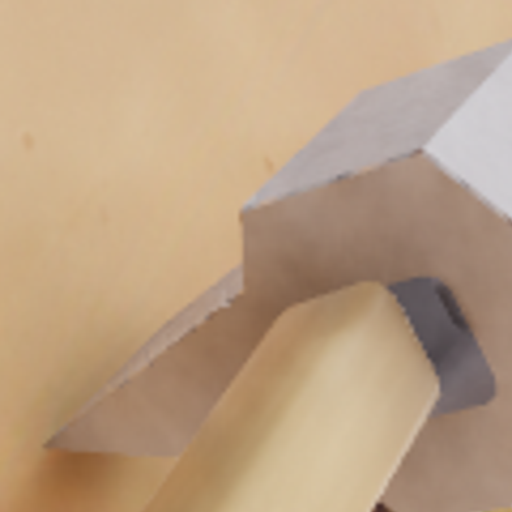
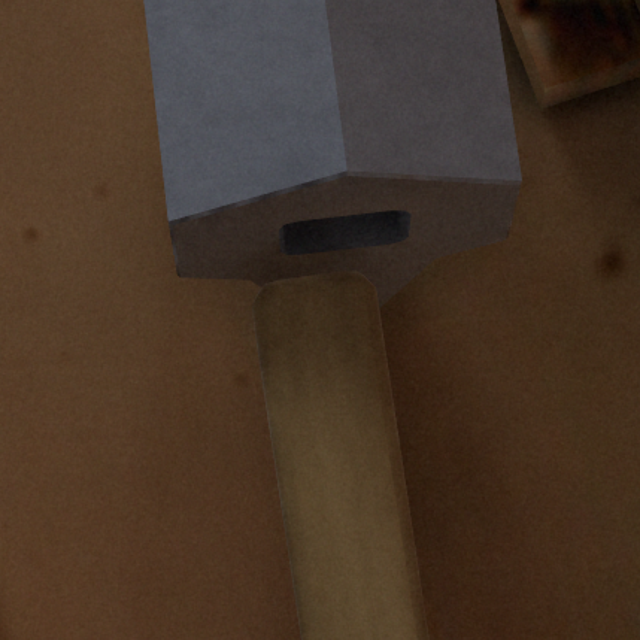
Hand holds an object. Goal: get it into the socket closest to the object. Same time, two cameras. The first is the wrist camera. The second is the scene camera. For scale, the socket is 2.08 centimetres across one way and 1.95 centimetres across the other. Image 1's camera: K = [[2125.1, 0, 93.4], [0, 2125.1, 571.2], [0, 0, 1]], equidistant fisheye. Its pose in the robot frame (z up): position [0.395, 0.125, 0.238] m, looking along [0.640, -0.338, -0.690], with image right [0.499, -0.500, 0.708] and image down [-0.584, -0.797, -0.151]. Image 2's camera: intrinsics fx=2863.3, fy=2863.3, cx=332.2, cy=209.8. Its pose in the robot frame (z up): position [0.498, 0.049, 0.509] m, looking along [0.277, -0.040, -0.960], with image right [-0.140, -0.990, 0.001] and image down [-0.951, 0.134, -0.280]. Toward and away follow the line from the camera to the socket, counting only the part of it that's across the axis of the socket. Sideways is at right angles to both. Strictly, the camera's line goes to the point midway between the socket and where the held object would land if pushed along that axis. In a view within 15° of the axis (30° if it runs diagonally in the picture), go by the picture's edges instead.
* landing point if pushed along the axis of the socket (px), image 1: (392, 313)
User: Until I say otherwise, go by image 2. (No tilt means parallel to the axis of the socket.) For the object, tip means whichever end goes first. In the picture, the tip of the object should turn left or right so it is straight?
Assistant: right
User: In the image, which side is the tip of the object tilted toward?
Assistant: Left
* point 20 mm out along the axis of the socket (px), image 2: (360, 355)
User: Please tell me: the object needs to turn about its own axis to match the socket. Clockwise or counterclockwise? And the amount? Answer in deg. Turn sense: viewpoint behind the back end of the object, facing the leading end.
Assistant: 0°
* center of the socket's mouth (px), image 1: (416, 350)
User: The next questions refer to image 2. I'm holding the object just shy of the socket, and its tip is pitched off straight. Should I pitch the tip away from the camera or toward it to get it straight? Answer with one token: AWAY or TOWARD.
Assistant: TOWARD
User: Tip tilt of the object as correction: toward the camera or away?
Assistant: As correction, the tip should be tilted 7° toward the camera.
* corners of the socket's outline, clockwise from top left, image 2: (278, 223), (412, 208), (407, 242), (279, 257)
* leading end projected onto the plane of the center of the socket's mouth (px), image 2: (305, 238)
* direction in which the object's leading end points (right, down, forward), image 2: [-0.14, -0.91, 0.39]
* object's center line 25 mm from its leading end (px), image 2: (335, 443)
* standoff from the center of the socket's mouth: 8.9 mm
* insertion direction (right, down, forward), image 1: [0.51, -0.57, 0.65]
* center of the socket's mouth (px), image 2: (344, 233)
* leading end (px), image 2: (312, 293)
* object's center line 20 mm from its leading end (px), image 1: (316, 421)
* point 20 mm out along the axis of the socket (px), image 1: (355, 426)
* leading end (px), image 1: (365, 345)
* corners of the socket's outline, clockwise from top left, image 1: (327, 302), (440, 270), (506, 400), (393, 426)
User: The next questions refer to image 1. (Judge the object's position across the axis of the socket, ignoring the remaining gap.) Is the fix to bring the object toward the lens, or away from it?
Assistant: Away from the lens, 2.5 mm.
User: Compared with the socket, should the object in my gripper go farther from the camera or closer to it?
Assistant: It should go farther from the camera.
